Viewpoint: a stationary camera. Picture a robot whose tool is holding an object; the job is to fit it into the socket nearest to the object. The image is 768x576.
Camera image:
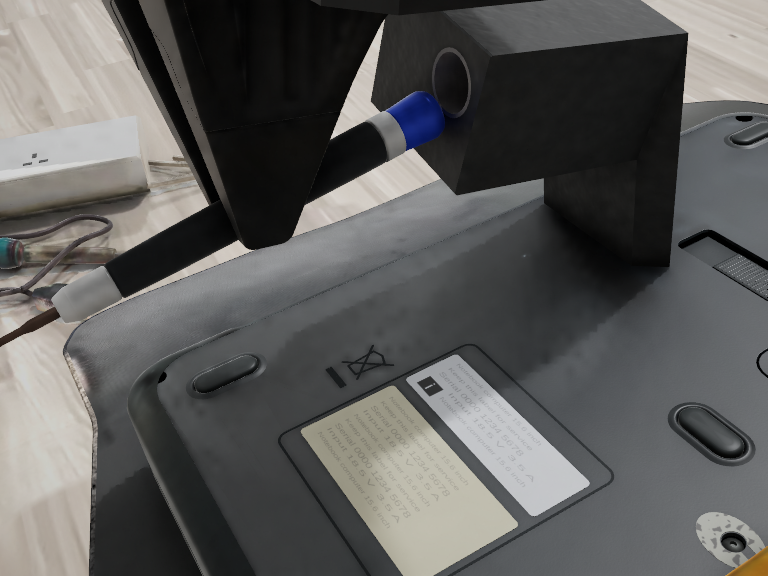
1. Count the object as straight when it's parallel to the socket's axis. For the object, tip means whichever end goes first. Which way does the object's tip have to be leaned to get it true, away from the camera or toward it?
Away
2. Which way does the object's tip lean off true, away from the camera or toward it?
Toward
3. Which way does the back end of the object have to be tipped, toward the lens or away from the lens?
Toward the lens
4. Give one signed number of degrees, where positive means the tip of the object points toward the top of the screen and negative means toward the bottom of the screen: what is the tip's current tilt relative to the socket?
18
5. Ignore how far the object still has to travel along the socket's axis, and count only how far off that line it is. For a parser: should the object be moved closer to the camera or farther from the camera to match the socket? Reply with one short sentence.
It should be moved closer to the camera.
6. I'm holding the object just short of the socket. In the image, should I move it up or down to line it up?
up
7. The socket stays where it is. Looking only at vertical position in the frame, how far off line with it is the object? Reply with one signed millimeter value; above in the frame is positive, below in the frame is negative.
-6 mm
